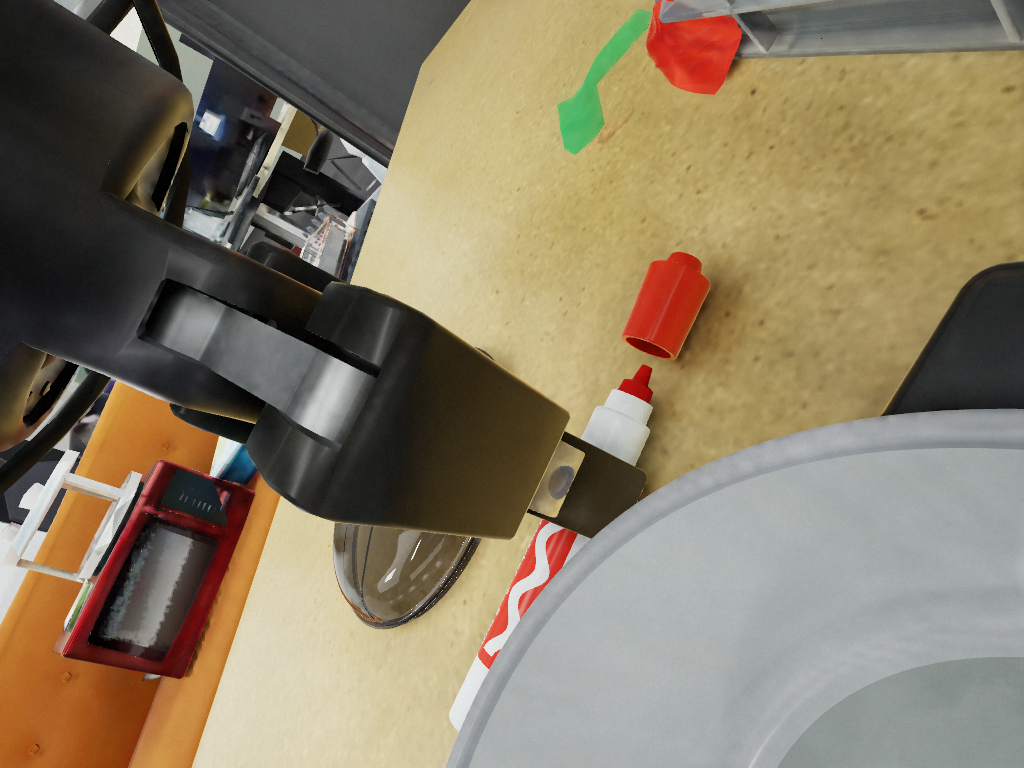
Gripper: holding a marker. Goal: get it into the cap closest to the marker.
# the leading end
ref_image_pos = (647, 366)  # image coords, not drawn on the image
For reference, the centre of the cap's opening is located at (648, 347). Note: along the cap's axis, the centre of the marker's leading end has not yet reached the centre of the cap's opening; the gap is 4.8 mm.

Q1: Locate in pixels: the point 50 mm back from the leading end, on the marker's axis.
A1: (571, 530)
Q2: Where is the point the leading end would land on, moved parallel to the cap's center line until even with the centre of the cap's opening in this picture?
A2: (653, 351)
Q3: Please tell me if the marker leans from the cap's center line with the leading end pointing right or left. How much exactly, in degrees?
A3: Right, 1°
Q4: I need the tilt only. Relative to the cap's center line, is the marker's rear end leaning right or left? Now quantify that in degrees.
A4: Left, 1°
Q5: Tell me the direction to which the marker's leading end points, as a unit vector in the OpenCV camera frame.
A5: [0.43, -0.90, 0.08]
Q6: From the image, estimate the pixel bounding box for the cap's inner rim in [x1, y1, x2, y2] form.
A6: [626, 337, 670, 358]
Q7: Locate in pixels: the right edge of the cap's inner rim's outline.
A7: (670, 357)
